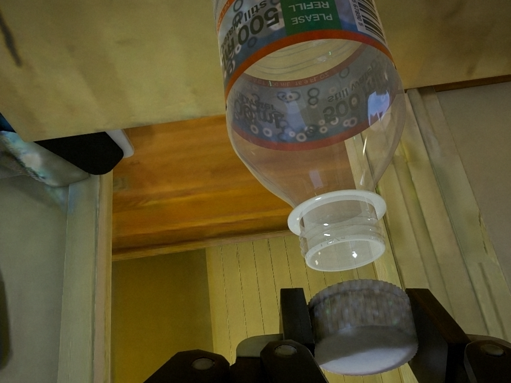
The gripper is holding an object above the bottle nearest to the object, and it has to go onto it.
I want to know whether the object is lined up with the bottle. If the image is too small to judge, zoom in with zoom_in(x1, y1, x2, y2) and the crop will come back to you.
zoom_in(260, 193, 450, 383)
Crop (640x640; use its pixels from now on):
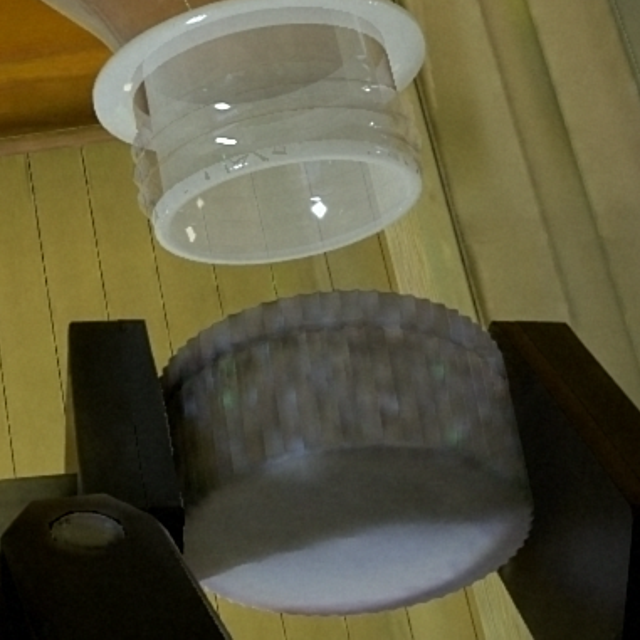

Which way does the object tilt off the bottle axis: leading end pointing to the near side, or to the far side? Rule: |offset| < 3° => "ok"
far side

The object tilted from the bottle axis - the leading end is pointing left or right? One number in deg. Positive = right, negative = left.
3

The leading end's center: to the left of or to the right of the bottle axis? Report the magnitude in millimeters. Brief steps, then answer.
Leading end at x=327, y=385, bottle at x=287, y=212
Gap along the axis ≈ 16.7 mm
Pushed straight on, it lands at x=289, y=211
Its miss has a component of 2.2 px right
Scale that way ≈ 10.91 px/mm
Offset = 2.2 / 10.91 = 0.2 mm
=> right, 0.2 mm
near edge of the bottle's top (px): x=276, y=159
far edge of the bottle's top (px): x=297, y=259
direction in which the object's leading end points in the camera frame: [-0.01, -0.72, 0.70]
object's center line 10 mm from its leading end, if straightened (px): x=351, y=499
